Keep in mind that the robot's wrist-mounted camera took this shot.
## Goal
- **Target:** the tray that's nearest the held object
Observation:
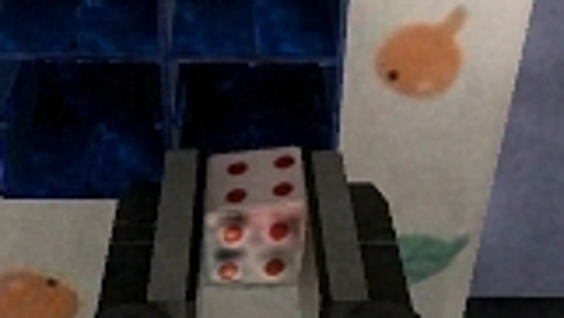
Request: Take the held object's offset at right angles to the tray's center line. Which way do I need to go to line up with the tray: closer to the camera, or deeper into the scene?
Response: Closer to the camera.
